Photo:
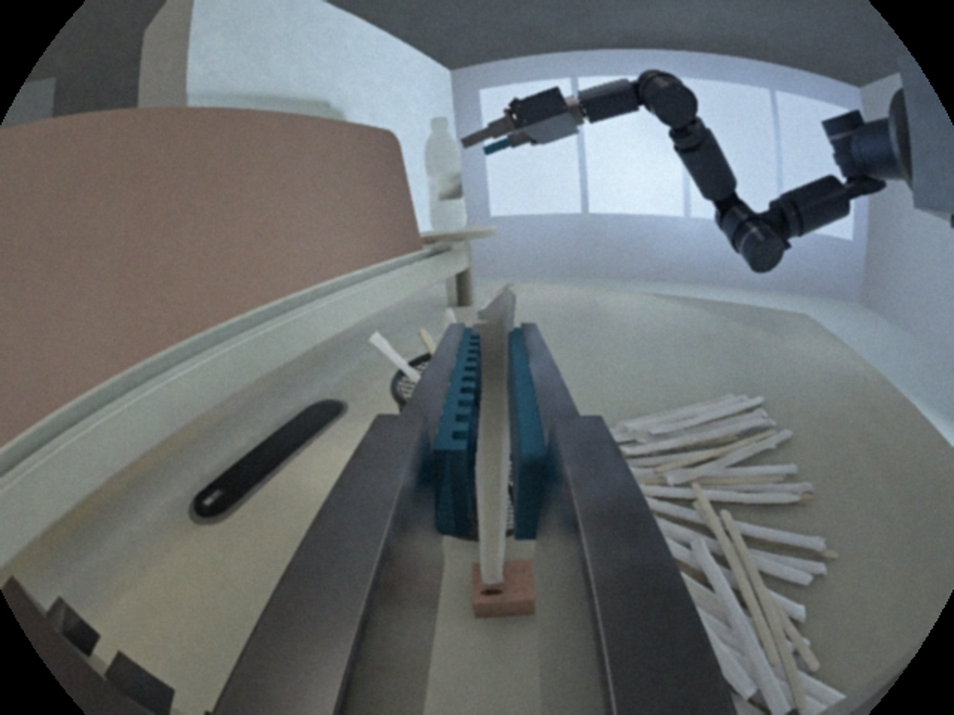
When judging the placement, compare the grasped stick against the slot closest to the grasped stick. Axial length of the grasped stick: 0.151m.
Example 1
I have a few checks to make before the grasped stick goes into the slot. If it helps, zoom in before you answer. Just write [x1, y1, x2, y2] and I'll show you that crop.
[410, 520, 560, 670]
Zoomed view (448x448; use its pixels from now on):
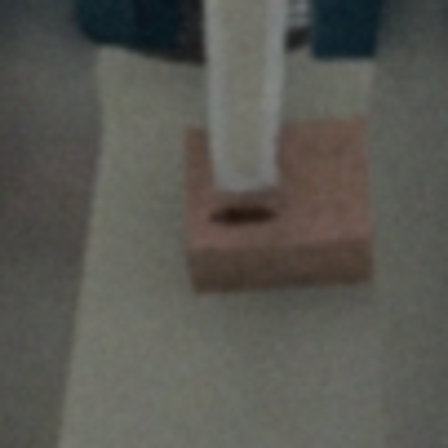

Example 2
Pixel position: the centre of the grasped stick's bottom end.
x=245, y=186

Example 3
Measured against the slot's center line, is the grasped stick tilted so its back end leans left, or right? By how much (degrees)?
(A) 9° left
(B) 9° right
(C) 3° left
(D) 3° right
D

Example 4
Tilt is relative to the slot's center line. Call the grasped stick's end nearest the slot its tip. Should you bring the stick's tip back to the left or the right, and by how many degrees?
The right, 3°

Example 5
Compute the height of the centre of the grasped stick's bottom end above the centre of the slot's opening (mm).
2.4 mm

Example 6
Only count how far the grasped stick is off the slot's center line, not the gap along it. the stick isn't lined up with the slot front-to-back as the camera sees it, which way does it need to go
forward, toward the camera

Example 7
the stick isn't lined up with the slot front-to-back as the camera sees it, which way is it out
back, away from the camera

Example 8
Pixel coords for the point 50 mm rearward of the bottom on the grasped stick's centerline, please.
x=247, y=48

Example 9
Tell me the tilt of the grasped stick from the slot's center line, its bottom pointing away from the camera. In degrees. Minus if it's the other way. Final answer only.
10

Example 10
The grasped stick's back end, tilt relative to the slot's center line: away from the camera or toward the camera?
Toward

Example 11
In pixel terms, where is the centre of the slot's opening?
x=242, y=215

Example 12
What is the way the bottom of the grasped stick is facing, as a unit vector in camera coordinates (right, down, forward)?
[0.03, 0.84, 0.54]
